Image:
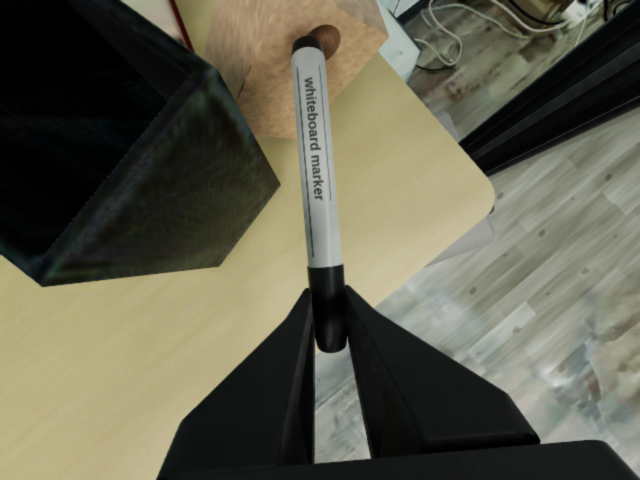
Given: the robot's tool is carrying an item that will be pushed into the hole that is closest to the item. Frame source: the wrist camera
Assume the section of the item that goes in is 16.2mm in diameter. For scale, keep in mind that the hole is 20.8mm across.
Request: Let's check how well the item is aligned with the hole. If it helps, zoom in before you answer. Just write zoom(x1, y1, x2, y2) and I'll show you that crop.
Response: zoom(200, 0, 430, 230)
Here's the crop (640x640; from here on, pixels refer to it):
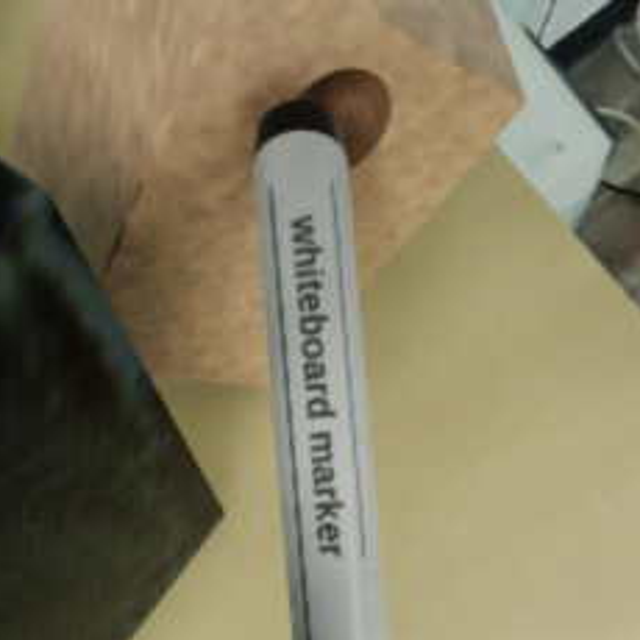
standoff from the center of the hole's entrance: 4.3 mm

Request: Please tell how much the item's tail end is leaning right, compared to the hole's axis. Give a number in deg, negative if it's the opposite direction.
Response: -13

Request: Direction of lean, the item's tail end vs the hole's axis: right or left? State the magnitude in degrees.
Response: 13 deg left
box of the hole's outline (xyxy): [281, 67, 391, 178]
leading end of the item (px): [297, 131]
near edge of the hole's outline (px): [321, 76]
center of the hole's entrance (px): [336, 127]
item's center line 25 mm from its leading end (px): [309, 277]
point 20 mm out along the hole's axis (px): [370, 227]
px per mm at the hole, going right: 5.8
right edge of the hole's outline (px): [390, 97]
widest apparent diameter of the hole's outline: 126 px
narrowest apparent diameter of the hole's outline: 92 px
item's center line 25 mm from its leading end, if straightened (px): [341, 265]

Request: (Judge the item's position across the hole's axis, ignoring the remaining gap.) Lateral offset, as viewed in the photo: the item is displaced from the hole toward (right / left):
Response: Left

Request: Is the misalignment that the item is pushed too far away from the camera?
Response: No
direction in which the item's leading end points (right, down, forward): [-0.08, -1.00, 0.00]
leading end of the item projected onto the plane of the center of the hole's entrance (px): [289, 109]
